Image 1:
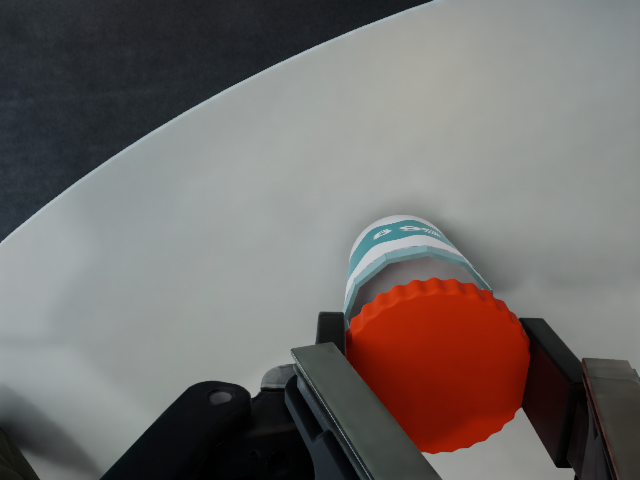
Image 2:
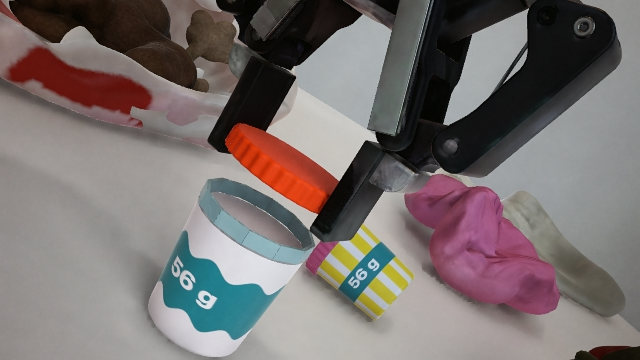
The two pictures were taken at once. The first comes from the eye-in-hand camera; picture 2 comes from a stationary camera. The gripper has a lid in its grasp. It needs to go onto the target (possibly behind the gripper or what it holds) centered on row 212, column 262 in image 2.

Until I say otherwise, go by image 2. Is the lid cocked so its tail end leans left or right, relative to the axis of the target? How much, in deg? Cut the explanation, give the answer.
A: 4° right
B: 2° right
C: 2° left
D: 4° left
B
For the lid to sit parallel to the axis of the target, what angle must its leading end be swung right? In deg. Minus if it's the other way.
2
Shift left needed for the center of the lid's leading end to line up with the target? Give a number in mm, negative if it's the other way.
0.8
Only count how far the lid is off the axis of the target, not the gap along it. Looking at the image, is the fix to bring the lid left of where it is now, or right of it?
The fix is to bring it left.
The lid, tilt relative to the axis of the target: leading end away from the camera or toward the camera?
toward
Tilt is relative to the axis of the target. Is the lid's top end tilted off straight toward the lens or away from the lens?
Away from the lens, 3 degrees.
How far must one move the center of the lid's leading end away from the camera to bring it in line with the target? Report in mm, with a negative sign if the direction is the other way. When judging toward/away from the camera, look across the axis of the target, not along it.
-4.2
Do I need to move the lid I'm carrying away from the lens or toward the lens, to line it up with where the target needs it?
I need to move it toward the lens.
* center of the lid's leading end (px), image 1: [431, 361]
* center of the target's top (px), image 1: [419, 324]
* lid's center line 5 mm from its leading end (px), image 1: [434, 371]
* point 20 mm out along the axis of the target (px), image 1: [431, 359]
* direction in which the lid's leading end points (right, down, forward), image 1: [0.02, -0.37, 0.93]
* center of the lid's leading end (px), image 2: [285, 179]
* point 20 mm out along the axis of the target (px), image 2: [290, 167]
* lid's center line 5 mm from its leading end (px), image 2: [292, 168]
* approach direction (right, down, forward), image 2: [-0.52, 0.82, 0.21]
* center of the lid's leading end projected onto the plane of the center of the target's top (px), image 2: [265, 210]
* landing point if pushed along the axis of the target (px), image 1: [423, 337]
